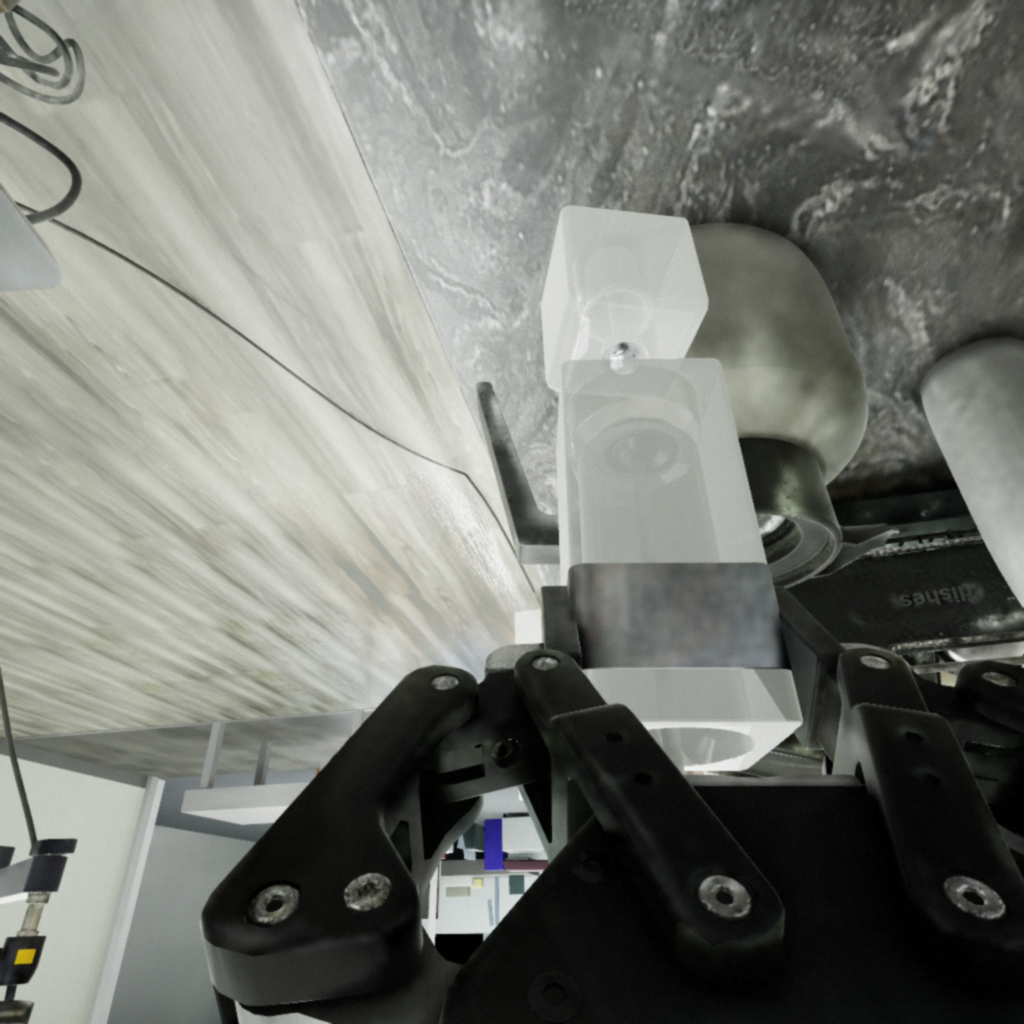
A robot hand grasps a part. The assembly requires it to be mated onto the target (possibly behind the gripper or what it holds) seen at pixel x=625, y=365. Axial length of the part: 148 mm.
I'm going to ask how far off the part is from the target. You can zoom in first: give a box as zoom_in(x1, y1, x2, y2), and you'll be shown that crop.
zoom_in(510, 320, 740, 550)
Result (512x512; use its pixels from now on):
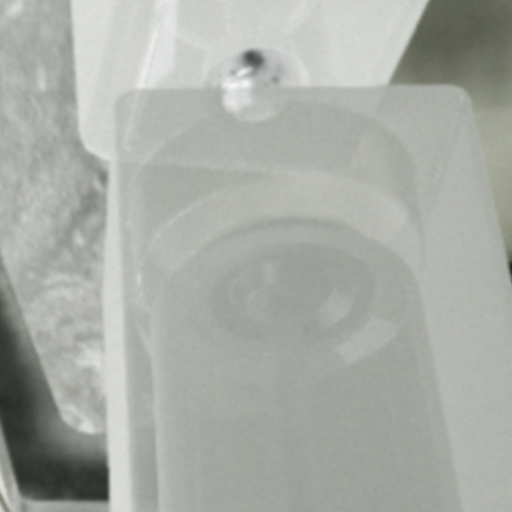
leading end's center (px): (270, 204)
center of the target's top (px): (256, 101)
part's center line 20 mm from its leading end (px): (283, 314)
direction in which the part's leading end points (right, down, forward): [0.01, -0.84, 0.55]
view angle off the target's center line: 47 degrees
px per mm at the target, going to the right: 6.7
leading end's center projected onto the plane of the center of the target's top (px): (253, 91)

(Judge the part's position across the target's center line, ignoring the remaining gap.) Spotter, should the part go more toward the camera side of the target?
No

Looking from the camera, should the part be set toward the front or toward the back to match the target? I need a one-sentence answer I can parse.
It should be set toward the back.

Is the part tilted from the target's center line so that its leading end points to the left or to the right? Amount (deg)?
1 degree right

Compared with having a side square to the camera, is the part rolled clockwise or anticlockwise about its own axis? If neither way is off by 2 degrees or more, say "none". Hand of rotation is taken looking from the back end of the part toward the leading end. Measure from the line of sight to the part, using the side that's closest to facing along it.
clockwise

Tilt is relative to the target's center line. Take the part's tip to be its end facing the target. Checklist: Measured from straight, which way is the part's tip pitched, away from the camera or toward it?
The tip is pitched 2° away from the camera.
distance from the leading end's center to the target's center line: 2.4 mm
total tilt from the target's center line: 2 degrees
